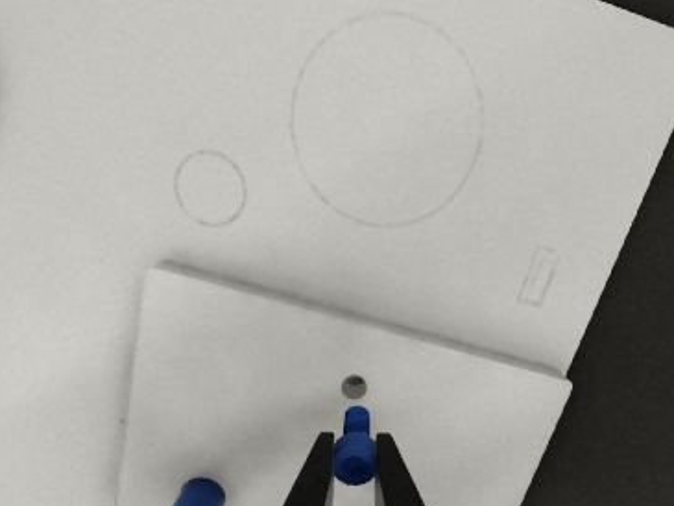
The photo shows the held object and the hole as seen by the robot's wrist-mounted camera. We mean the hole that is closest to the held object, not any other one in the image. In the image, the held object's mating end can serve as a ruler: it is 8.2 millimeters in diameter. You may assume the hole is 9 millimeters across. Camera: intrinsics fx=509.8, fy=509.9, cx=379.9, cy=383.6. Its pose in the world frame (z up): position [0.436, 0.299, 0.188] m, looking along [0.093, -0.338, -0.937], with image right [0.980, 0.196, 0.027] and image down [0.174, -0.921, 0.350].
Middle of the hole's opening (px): (354, 387)
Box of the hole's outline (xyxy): [341, 375, 366, 399]
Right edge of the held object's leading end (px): (370, 416)
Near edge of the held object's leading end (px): (357, 404)
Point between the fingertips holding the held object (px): (350, 441)
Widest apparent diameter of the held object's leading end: 26 px
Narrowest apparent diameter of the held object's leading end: 22 px
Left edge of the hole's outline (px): (341, 387)
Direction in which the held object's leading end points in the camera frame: [-0.01, -0.43, 0.90]
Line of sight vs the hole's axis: 21°
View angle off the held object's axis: 29°
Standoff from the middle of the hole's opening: 18 mm
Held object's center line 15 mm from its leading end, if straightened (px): (356, 436)
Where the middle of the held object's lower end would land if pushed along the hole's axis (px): (358, 394)
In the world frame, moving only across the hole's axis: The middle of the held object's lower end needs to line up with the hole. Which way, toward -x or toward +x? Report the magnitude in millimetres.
2 mm -x
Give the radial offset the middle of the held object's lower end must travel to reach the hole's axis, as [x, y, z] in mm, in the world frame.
[-1.9, 2.4, 0.0]
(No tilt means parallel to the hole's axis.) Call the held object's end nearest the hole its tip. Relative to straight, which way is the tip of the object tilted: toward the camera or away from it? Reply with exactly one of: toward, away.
toward
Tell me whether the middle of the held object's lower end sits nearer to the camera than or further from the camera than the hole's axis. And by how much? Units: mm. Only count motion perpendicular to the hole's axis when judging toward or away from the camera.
3 mm further
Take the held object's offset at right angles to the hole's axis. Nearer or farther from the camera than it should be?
farther
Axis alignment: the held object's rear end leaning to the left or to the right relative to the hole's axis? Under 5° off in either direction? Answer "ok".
ok
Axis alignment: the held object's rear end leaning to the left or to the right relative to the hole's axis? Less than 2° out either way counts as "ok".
ok
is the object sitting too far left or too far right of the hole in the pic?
too far right
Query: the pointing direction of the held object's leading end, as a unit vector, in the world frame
[0.00, 0.09, -1.00]
